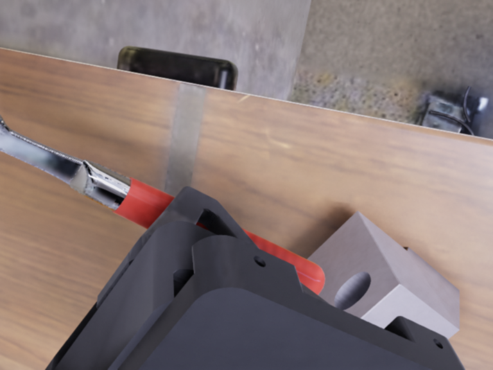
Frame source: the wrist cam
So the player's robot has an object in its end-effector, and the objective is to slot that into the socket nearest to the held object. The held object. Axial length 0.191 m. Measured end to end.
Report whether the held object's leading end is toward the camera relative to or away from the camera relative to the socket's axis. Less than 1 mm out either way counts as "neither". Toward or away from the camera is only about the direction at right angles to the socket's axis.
toward
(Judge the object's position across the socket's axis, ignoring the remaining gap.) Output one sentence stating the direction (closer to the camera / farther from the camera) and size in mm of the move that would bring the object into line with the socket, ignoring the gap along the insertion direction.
Move it 4.3 mm farther from the camera.
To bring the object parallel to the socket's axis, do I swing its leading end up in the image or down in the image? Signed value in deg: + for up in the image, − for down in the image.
-8
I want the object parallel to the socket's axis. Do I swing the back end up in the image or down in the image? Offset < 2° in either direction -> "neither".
up
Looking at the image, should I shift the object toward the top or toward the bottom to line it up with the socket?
Shift it toward the top of the image.
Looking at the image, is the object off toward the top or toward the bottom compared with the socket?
It's off toward the bottom of the image.
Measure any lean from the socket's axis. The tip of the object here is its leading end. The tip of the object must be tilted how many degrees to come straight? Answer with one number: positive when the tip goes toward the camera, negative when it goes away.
+4°
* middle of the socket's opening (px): (352, 290)
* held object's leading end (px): (317, 288)
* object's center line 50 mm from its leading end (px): (213, 238)
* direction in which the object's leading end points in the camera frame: [0.79, 0.44, 0.42]
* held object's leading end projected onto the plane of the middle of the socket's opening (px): (346, 309)
